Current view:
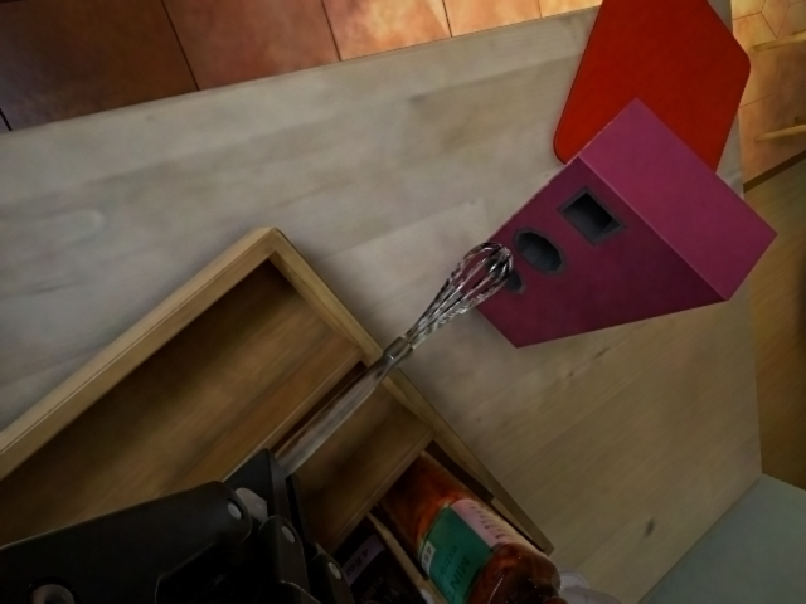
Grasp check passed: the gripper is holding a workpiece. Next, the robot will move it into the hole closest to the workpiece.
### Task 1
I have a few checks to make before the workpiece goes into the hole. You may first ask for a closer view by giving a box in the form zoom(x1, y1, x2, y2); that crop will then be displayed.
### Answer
zoom(380, 80, 640, 340)
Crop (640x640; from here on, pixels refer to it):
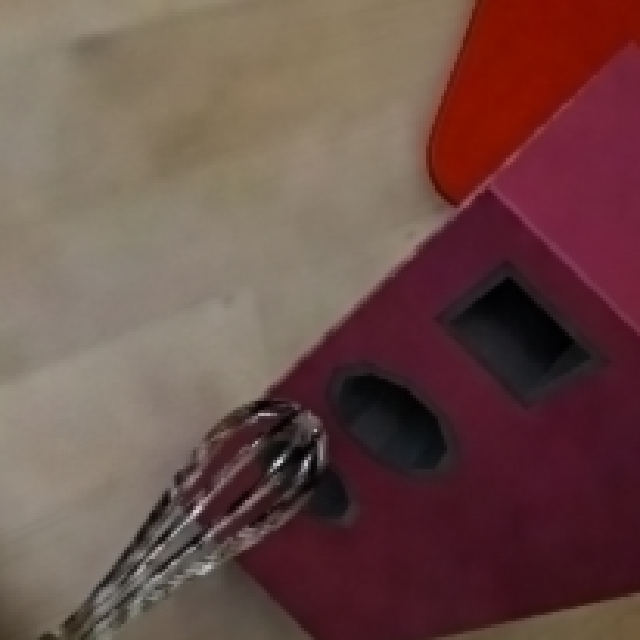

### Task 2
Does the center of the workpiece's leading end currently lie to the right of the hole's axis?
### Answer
no

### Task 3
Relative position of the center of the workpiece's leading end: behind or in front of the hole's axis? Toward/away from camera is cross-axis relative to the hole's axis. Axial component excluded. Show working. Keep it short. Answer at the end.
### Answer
Leading end at (309, 417), hole at (390, 423)
Gap along the axis ≈ 13.7 mm
Pushed straight in, it lands at (361, 363)
Its miss has a component of 25.5 px toward the viewer
Scale that way ≈ 3.32 px/mm
Offset = 25.5 / 3.32 = 7.7 mm
Answer: in front

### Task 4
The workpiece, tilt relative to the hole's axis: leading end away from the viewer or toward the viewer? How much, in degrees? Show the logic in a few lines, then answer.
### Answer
Leading end at (309, 417)
50 mm back along its center line: (90, 628)
If it were straight, that would be at (97, 634)
The difference has a component of 1.2 px away from the viewer
At about 1.54 px/mm, that's 1.2 / 1.54 = 0.8 mm
Its tail end leans asin(0.8 / 50) = 1° that way, so its leading end points toward the viewer
Answer: 1° toward

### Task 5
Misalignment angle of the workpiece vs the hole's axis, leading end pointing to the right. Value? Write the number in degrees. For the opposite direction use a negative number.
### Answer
2

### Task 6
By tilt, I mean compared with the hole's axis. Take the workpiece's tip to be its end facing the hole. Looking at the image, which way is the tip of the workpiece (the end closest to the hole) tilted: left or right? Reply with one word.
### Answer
right

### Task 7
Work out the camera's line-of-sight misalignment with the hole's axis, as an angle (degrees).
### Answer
59

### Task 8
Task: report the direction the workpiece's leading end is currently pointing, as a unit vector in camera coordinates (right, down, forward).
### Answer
[0.71, -0.66, 0.24]

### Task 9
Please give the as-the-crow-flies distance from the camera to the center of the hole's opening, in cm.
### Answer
19.2 cm

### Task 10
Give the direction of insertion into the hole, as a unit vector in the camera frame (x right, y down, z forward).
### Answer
[0.69, -0.68, 0.26]
